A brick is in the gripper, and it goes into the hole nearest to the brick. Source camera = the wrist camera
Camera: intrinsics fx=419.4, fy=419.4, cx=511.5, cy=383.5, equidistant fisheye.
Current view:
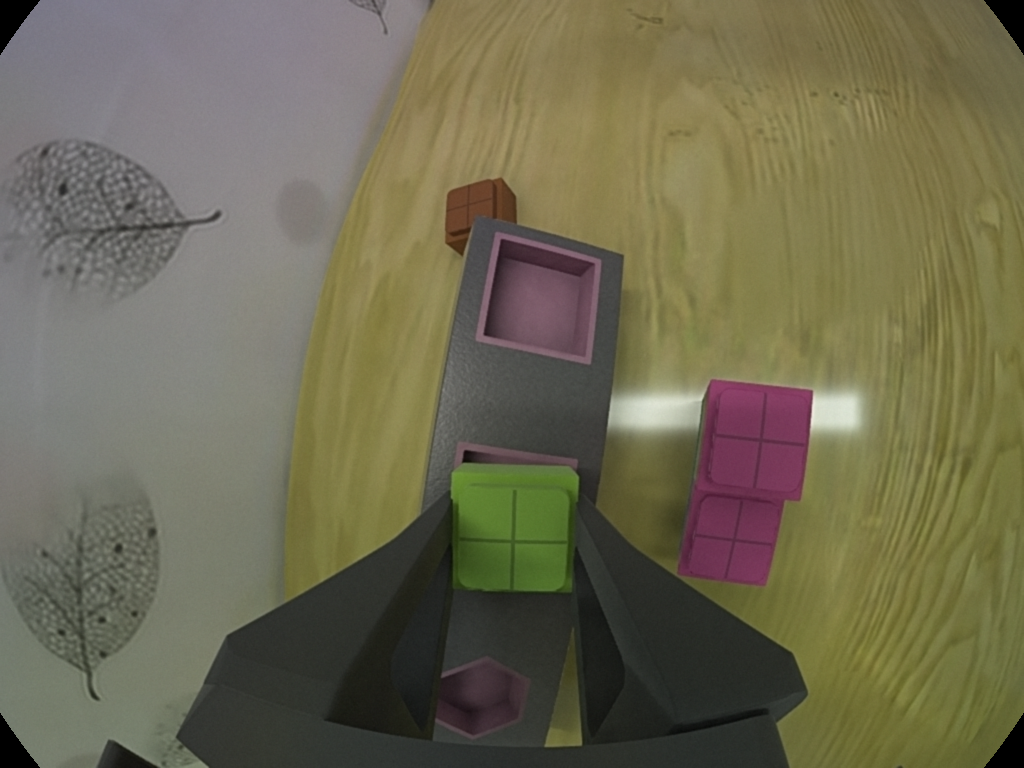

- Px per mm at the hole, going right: 3.1
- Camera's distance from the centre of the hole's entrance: 13.3 cm
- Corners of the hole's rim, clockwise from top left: (463, 449), (571, 465), (554, 568), (447, 559)
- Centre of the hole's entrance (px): (510, 512)
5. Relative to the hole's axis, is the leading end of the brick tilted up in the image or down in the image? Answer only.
Up
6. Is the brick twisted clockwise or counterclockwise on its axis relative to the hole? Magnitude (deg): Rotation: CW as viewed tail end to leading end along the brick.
Counterclockwise, 8°
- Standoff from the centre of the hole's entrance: 7 mm
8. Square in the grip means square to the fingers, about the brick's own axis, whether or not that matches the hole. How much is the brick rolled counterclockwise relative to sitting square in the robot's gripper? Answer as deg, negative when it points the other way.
0
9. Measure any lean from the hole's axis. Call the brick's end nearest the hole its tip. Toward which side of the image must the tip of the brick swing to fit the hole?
Left
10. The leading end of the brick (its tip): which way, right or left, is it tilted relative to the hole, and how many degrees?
Right, 14°
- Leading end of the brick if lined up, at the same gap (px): (515, 516)
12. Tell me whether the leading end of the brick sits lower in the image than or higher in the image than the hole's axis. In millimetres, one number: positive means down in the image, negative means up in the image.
0
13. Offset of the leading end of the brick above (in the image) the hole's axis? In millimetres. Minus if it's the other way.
0
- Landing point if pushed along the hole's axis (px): (509, 513)
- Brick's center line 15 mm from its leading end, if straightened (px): (527, 528)
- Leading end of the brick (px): (514, 517)
